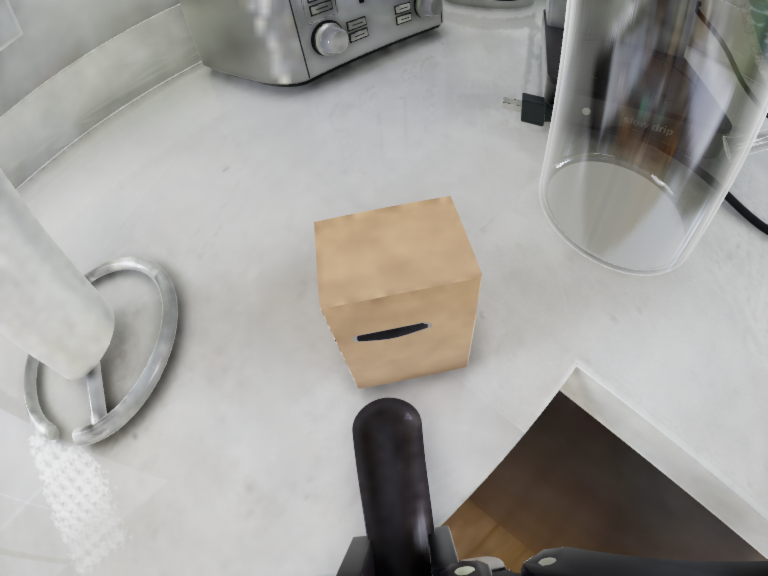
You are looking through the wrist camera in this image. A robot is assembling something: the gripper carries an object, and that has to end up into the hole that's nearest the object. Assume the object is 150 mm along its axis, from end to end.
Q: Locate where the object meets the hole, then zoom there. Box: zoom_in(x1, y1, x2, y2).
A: zoom_in(240, 146, 670, 576)
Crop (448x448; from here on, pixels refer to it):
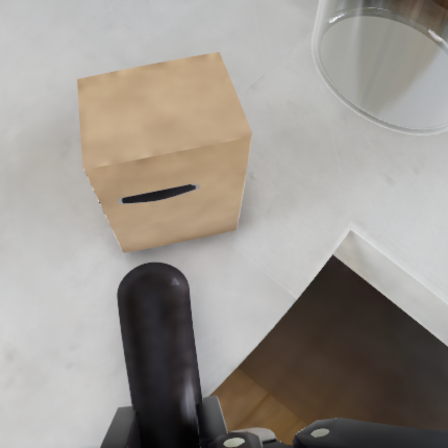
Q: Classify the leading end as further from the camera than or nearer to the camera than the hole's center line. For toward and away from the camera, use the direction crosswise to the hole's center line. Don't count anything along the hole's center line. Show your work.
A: Leading end at (149, 263), hole at (159, 195)
Gap along the axis ≈ 18.7 mm
Pushed straight in, it lands at (141, 218)
Its miss has a component of 19.3 px further from the camera
Scale that way ≈ 1.28 px/mm
Offset = 19.3 / 1.28 = 15.1 mm
Final answer: Further
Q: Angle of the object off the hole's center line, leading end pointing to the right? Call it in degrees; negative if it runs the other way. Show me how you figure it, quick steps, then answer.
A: Leading end at (149, 263)
50 mm back along its center line: (170, 402)
If it were straight, that would be at (173, 402)
The difference has a component of 2.6 px to the left
At about 3.17 px/mm, that's 2.6 / 3.17 = 0.8 mm
Its rear end leans asin(0.8 / 50) = 1° that way, so its leading end points to the right
Final answer: +1
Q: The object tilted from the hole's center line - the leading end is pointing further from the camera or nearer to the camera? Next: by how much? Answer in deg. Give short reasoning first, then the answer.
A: If it were straight, the object would be seen about 70° from end-on
It's seen about 66° from end-on
Its rear end leans 70 - 66 = 4° nearer to the camera, so its leading end points further from the camera
Final answer: 4 degrees further
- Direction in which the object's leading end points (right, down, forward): [-0.13, -0.75, 0.65]
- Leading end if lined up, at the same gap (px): (168, 244)
